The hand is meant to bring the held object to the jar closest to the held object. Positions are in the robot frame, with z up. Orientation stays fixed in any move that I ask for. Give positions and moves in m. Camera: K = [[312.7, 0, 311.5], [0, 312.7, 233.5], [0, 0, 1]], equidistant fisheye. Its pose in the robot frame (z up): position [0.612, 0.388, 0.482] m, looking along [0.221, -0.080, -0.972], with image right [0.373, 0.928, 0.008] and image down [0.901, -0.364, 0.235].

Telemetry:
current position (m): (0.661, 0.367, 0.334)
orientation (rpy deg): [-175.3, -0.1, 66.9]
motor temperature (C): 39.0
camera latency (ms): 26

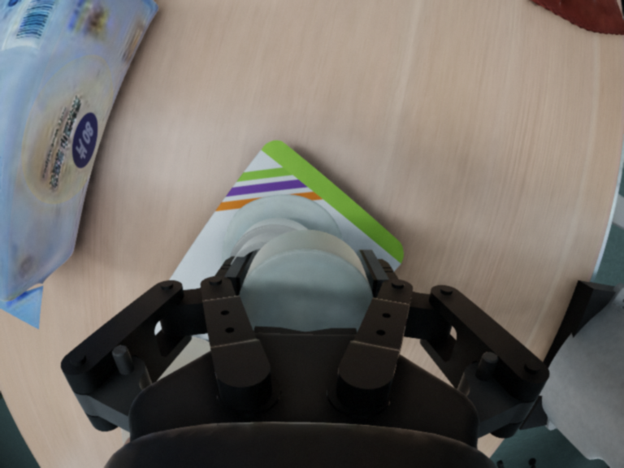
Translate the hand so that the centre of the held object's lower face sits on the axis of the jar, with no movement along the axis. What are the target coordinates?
(0.657, 0.351, 0.334)

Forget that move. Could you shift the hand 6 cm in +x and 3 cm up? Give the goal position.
(0.721, 0.367, 0.364)
